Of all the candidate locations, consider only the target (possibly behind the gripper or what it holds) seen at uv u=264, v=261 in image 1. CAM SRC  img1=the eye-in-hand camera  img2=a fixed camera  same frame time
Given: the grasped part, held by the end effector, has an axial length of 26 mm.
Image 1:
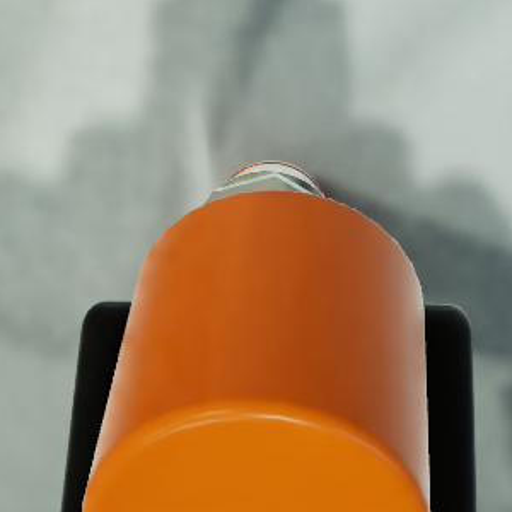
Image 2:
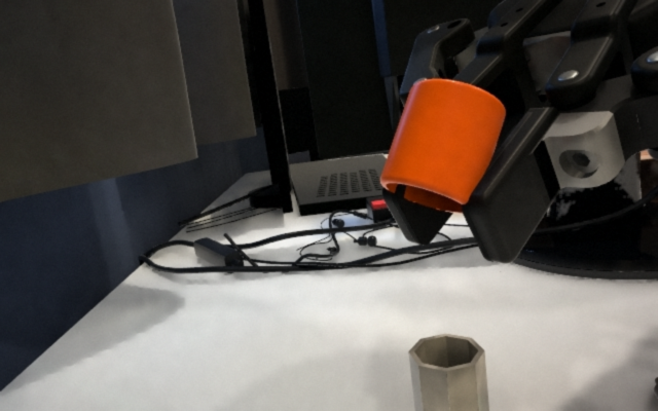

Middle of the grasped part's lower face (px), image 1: (280, 303)
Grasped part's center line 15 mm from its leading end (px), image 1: (267, 426)
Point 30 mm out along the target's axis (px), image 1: (257, 285)
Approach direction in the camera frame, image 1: [-0.04, 0.01, 1.00]
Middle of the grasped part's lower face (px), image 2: (425, 198)
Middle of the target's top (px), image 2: (445, 350)
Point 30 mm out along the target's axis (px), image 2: (435, 241)
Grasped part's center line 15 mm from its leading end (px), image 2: (444, 142)
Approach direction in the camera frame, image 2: [0.13, 0.97, 0.21]
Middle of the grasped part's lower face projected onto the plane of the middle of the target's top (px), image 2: (440, 347)
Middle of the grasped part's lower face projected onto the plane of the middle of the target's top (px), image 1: (284, 266)
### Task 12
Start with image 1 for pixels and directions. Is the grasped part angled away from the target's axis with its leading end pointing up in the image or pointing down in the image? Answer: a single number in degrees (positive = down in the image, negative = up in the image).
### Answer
-32
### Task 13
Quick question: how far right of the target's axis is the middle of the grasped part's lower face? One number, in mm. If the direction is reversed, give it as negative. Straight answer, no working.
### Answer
2
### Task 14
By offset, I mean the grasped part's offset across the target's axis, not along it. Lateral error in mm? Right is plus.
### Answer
2 mm
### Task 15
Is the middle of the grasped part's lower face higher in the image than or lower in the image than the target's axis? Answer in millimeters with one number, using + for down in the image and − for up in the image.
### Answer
1
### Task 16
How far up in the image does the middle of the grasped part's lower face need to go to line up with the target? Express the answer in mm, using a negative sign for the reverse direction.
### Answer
1
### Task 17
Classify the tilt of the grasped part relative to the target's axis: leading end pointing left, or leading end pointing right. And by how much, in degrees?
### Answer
3° right
